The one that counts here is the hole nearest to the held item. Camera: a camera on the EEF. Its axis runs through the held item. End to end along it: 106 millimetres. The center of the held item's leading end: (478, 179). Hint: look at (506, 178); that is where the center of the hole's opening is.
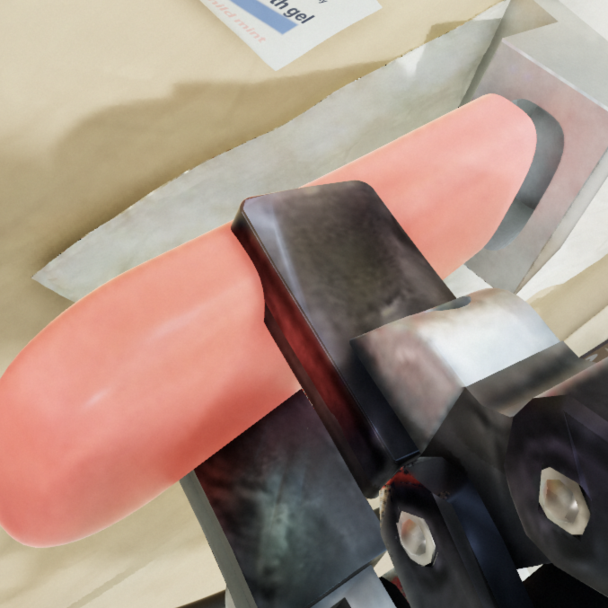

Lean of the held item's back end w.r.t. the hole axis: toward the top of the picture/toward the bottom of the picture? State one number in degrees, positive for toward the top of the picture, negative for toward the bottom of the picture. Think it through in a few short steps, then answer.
Leading end at (478, 179)
50 mm back along its center line: (344, 266)
If it were straight, that would be at (345, 264)
The difference has a component of 1.2 px toward the bottom of the picture
At about 5.36 px/mm, that's 1.2 / 5.36 = 0.2 mm
Its back end leans asin(0.2 / 50) = 0° that way
Final answer: 0

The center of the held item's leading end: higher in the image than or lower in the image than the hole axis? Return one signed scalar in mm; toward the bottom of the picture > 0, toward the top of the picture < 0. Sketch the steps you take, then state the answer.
Leading end at (478, 179), hole at (506, 178)
Gap along the axis ≈ 19.2 mm
Pushed straight in, it lands at (512, 157)
Its miss has a component of 22.3 px toward the top of the picture
Scale that way ≈ 3.74 px/mm
Offset = 22.3 / 3.74 = 6.0 mm
Final answer: -6.0

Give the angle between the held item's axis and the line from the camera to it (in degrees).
33

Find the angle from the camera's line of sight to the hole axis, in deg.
31
